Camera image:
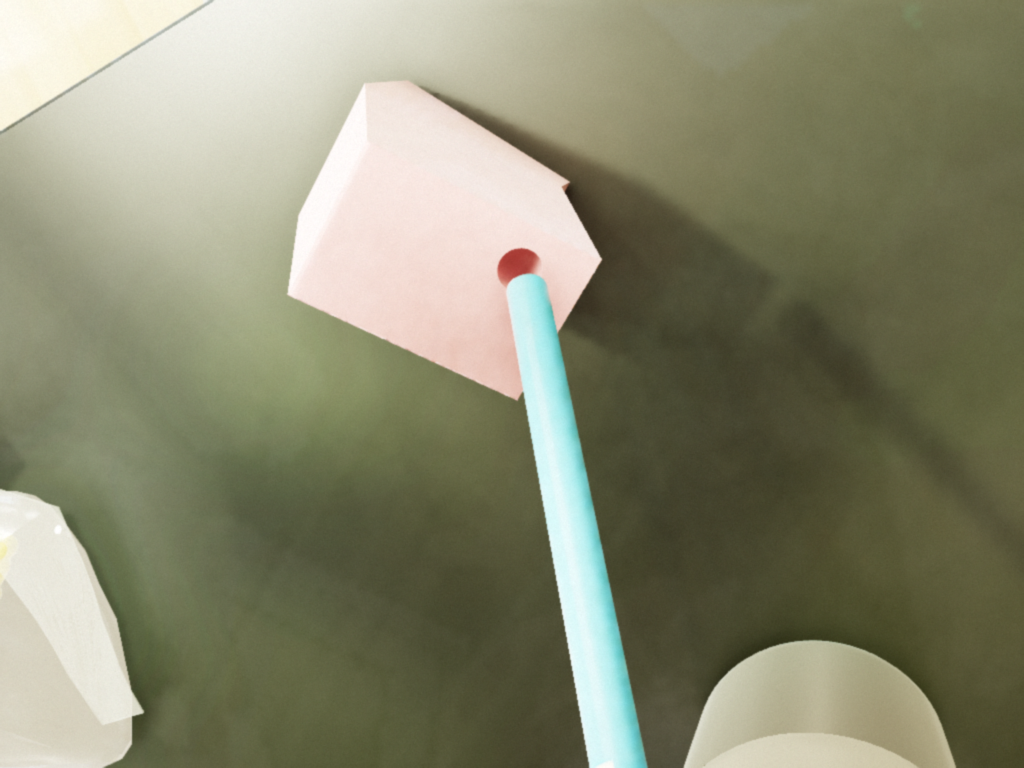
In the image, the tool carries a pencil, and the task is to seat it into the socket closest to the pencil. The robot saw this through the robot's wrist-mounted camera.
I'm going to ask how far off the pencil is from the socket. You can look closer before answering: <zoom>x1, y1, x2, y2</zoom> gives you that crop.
<zoom>430, 140, 680, 390</zoom>
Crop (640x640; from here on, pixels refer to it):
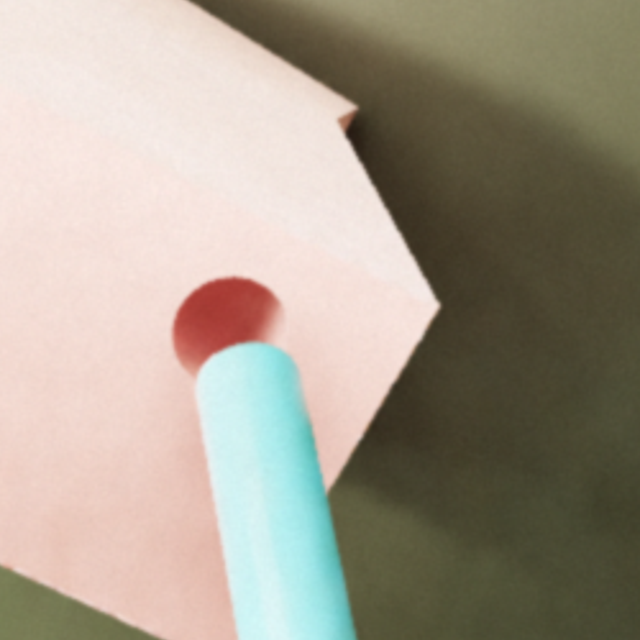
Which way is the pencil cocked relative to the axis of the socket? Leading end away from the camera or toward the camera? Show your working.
If it were straight, the pencil would be seen about 22° from end-on
It's seen about 46° from end-on
Its back end leans 46 - 22 = 24° away from the camera, so its leading end points toward the camera
Answer: Toward
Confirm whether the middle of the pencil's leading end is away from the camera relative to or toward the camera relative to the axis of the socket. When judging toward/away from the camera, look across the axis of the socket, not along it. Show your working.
Leading end at (246, 373), socket at (230, 333)
Gap along the axis ≈ 17.1 mm
Pushed straight in, it lands at (216, 292)
Its miss has a component of 42.8 px toward the camera
Scale that way ≈ 12.88 px/mm
Offset = 42.8 / 12.88 = 3.3 mm
Answer: Toward
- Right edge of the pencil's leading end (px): (298, 359)
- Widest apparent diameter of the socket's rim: 118 px
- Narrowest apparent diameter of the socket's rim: 110 px
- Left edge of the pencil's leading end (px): (194, 387)
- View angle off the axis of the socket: 21°
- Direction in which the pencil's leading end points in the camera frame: [-0.13, -0.76, 0.64]
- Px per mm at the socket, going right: 13.6
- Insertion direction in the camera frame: [-0.12, -0.42, 0.90]
